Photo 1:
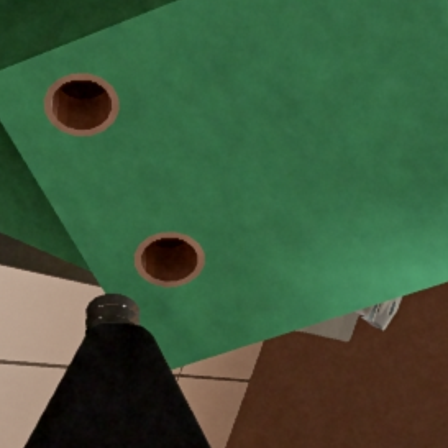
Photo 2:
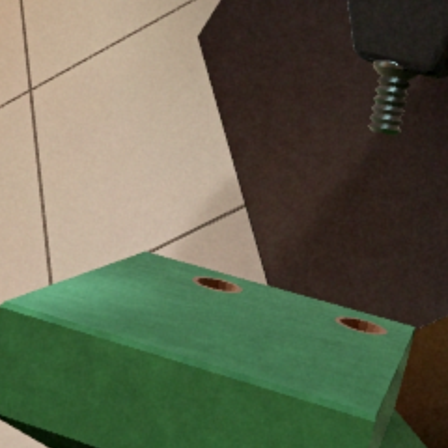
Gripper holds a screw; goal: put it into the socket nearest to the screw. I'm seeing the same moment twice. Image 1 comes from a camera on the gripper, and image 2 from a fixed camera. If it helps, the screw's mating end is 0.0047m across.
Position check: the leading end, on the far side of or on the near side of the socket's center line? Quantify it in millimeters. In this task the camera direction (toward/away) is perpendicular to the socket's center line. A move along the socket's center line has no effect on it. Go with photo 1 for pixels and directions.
2.0 mm to the far side

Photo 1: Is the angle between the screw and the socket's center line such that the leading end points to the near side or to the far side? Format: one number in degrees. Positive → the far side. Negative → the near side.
-4

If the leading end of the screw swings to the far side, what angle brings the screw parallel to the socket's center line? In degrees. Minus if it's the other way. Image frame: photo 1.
4
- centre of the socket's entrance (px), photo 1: [81, 105]
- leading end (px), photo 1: [112, 307]
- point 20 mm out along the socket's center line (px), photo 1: [75, 225]
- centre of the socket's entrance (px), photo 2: [361, 325]
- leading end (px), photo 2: [383, 133]
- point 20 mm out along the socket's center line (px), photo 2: [394, 196]
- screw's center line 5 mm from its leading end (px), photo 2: [390, 98]
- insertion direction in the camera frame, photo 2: [-0.22, 0.96, 0.20]
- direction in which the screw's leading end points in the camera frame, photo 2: [-0.17, 0.97, 0.16]
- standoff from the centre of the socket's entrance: 28.6 mm
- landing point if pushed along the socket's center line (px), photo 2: [336, 322]
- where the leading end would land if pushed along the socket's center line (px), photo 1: [115, 122]
